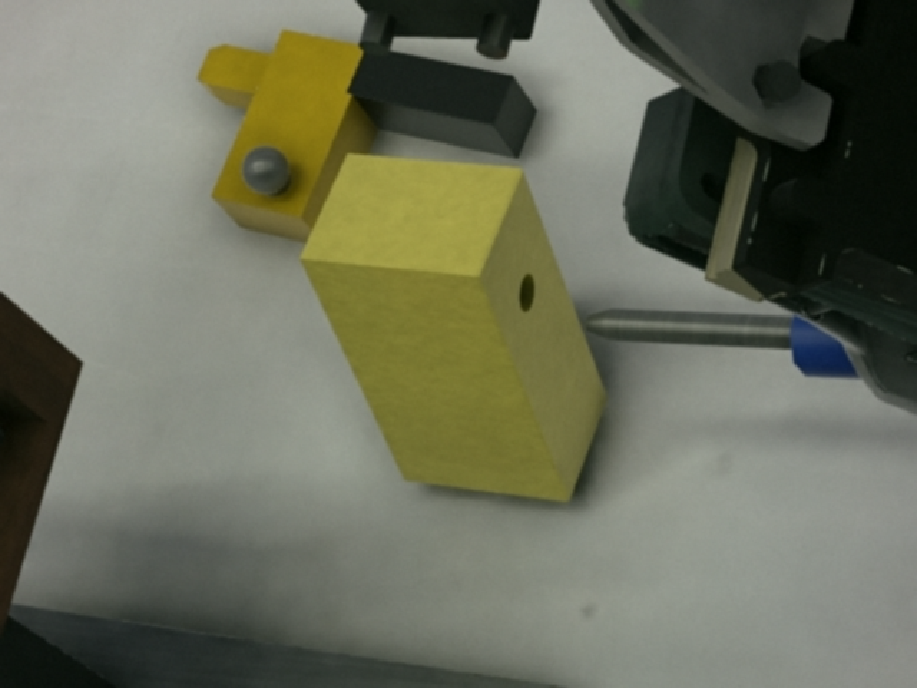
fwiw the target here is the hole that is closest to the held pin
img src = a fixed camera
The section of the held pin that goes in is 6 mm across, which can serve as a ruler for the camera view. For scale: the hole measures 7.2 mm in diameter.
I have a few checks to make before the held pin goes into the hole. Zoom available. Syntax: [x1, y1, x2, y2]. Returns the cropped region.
[460, 120, 800, 460]
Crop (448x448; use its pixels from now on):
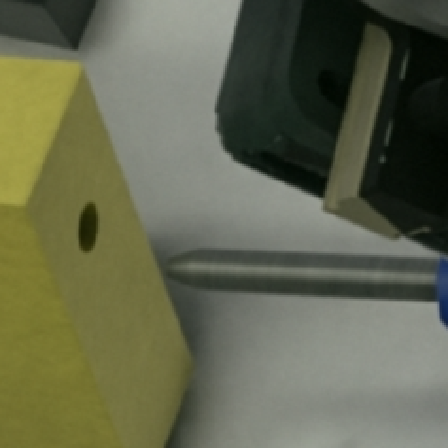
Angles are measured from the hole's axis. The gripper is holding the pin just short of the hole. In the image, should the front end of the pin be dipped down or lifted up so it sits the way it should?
up
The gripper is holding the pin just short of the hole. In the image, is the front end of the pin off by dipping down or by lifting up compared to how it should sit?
down
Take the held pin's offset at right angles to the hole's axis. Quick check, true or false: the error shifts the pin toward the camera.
True
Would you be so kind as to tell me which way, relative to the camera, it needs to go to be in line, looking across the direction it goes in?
Away from the camera
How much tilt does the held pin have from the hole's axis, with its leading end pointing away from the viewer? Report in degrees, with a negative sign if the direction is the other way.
6
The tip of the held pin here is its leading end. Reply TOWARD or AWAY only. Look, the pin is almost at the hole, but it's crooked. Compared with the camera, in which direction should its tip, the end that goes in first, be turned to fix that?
TOWARD
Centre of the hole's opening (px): (88, 227)
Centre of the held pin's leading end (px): (168, 267)
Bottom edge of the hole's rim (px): (85, 253)
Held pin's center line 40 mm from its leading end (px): (434, 280)
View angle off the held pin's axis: 62°
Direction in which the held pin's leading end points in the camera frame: [-0.86, -0.05, 0.50]
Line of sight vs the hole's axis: 68°
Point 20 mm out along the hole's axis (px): (221, 241)
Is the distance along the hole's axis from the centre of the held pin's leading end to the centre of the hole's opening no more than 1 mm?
No
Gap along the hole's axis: 14 mm
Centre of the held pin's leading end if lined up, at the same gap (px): (178, 236)
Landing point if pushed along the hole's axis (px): (78, 258)
